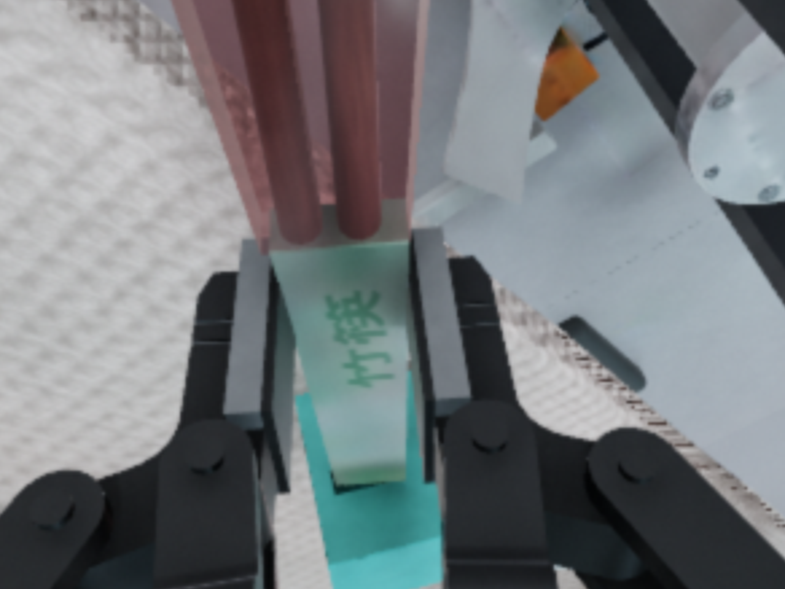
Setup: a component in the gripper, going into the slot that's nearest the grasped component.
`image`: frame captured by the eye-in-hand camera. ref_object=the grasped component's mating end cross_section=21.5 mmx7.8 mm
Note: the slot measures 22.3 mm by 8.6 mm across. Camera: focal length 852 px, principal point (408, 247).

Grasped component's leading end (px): (370, 470)
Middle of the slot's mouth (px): (366, 474)
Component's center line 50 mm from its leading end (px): (364, 426)
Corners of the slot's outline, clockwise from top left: (329, 470), (397, 453), (404, 478), (334, 495)
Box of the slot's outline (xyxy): [329, 453, 404, 495]
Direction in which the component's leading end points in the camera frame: [-0.01, 0.46, 0.89]
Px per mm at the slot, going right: 3.2
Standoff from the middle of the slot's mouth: 3.0 mm
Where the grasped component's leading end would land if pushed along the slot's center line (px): (370, 474)
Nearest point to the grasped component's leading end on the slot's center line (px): (366, 470)
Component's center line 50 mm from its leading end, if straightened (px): (363, 390)
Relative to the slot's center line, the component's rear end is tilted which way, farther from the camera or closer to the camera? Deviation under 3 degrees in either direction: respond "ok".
Closer
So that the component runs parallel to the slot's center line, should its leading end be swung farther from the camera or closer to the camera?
Closer
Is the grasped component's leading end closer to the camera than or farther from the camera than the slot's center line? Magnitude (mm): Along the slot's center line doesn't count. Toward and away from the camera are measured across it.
Closer, 0.3 mm
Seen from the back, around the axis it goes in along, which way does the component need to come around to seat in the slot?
Counterclockwise
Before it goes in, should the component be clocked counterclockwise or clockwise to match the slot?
counterclockwise
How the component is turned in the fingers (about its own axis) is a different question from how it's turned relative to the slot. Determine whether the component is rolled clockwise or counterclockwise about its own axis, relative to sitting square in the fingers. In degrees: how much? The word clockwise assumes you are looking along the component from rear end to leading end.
Counterclockwise, 0.2 degrees
